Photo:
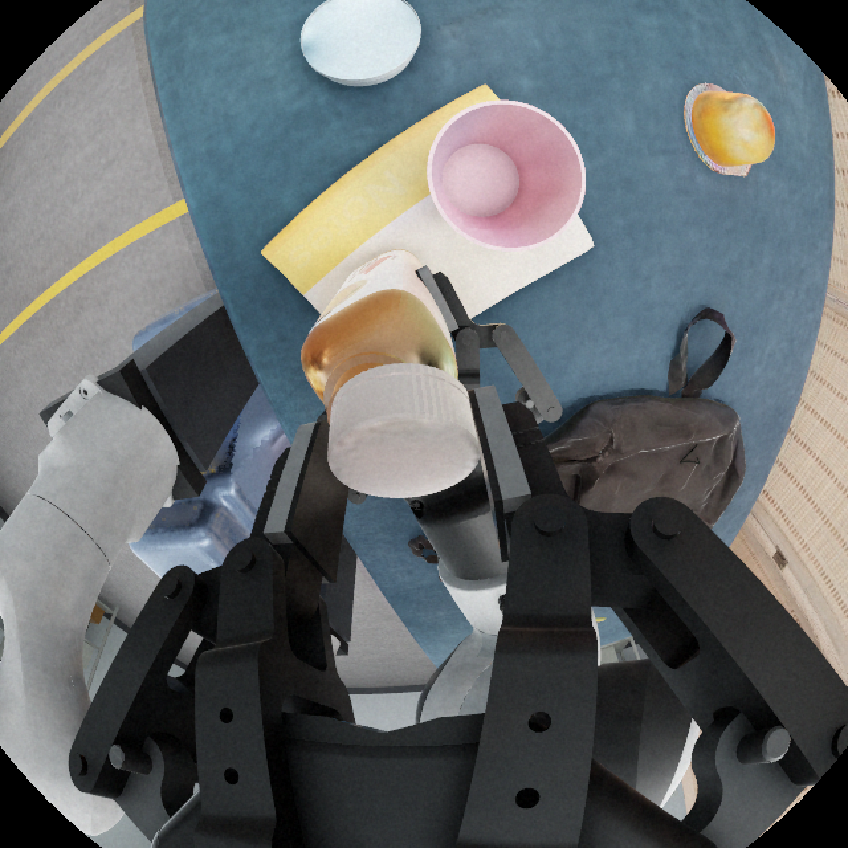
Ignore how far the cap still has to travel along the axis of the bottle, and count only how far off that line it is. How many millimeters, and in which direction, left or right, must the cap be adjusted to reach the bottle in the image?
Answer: 8.8 mm, left
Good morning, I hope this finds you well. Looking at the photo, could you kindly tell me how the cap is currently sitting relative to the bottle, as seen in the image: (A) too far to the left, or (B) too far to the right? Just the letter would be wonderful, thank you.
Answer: B
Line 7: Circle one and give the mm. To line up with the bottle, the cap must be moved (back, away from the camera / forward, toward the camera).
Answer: Back, away from the camera, 15.3 mm
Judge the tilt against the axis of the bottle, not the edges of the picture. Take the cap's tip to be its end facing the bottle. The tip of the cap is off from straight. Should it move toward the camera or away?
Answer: away
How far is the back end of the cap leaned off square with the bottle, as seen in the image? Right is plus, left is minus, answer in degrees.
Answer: 5°
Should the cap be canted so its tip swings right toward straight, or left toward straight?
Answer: Right
